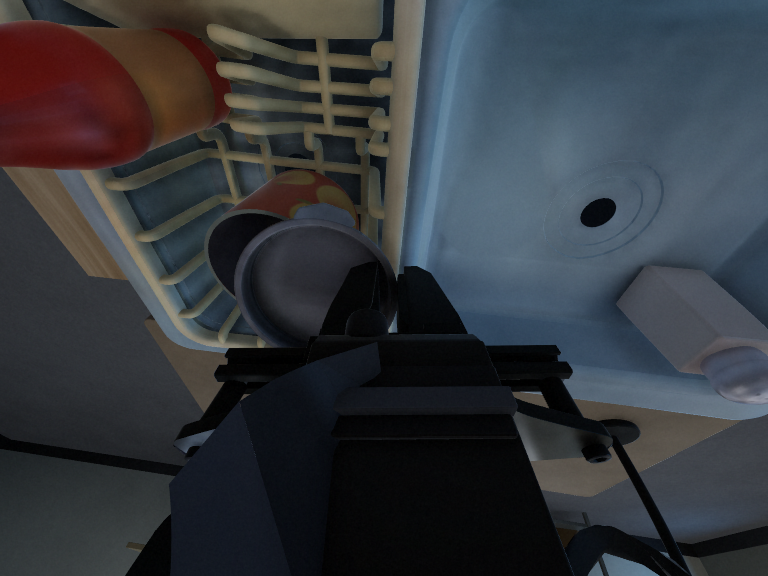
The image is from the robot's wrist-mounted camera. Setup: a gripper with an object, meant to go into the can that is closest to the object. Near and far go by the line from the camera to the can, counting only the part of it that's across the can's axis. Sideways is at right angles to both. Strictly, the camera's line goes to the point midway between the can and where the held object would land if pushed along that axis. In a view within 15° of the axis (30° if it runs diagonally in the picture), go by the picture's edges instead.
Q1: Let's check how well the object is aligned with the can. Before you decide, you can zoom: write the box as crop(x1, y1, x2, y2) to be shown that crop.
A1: crop(140, 100, 600, 560)
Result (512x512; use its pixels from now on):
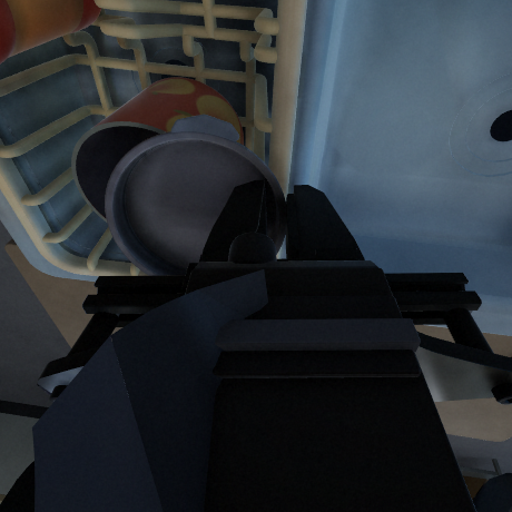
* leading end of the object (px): (201, 210)
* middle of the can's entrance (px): (148, 192)
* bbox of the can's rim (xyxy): [76, 125, 218, 243]
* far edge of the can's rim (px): (128, 233)
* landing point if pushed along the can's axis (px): (208, 195)
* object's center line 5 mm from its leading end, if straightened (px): (198, 219)

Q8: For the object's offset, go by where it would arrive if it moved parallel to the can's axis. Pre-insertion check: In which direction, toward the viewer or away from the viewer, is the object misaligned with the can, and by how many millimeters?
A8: Toward the viewer, 15 mm

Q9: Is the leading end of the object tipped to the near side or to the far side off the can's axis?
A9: far side
